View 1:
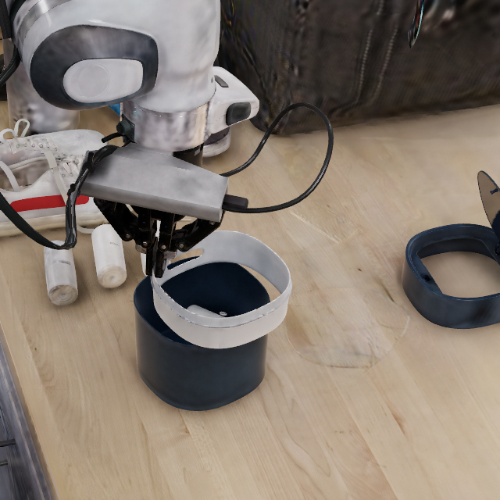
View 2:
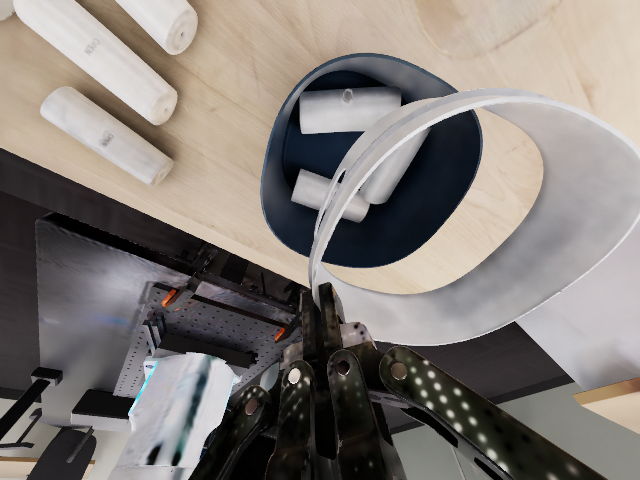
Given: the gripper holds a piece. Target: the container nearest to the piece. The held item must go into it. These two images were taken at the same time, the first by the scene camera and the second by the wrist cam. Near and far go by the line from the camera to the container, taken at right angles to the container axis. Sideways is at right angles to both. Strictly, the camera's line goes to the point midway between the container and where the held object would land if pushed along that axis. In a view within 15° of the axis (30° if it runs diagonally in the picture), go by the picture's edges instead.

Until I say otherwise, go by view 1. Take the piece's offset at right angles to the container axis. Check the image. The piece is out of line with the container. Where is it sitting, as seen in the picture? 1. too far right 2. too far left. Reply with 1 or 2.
1
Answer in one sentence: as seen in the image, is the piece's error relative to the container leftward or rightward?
Its error is rightward.
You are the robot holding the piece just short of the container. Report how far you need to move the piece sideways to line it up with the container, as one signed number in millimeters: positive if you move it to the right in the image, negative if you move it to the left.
-19.3 mm
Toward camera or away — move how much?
28.5 mm away from the camera.
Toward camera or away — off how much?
28.5 mm toward the camera.
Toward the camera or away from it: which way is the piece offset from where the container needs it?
Toward
